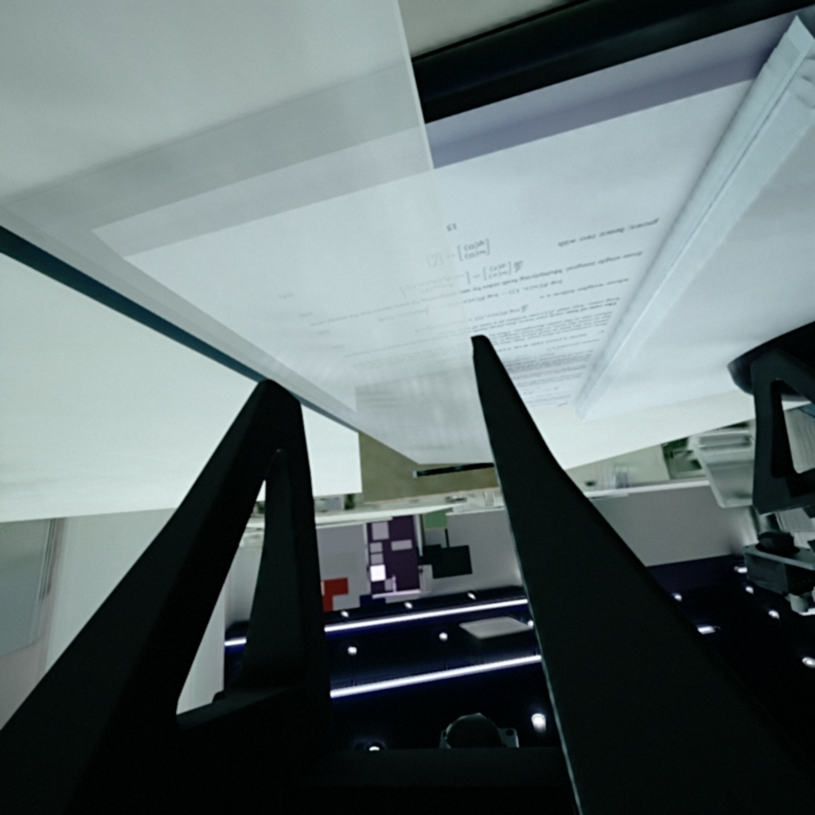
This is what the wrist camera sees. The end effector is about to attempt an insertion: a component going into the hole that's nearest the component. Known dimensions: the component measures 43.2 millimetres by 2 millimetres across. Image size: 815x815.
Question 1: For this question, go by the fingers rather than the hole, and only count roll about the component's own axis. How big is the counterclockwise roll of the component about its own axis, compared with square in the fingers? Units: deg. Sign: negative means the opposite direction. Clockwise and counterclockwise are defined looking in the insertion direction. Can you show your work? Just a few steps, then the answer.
Across its leading end, its midline runs from (419, 462) to (496, 460)
Square in the fingers, that would run from (419, 466) to (495, 455)
So it's rolled about 7° clockwise
=> -7
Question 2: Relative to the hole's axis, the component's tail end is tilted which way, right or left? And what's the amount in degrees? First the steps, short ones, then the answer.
Leading end at (457, 461)
50 mm back along its center line: (443, 447)
If it were straight, that would be at (441, 447)
The difference has a component of 2.3 px right
At about 2.23 px/mm, that's 2.3 / 2.23 = 1.0 mm
Its tail end leans asin(1.0 / 50) = 1° that way, so its leading end points left
=> right, 1°
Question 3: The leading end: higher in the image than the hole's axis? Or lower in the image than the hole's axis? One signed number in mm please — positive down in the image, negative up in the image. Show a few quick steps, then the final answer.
Leading end at (457, 461), hole at (454, 469)
Gap along the axis ≈ 2.9 mm
Pushed straight in, it lands at (457, 461)
Its miss has a component of 7.2 px up in the image
Scale that way ≈ 1.78 px/mm
Offset = 7.2 / 1.78 = 4.0 mm
=> -4.0
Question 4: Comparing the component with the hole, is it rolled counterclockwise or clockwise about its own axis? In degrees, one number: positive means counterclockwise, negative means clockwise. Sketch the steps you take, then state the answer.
Across its leading end, its midline runs from (419, 462) to (496, 460)
Matched to the hole, that would run from (419, 466) to (496, 456)
So it's rolled about 6° clockwise
=> -6
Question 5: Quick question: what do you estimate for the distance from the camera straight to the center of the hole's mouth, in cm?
23.5 cm
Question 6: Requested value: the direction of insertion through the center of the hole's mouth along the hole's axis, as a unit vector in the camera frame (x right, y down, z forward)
[0.25, 0.24, 0.94]
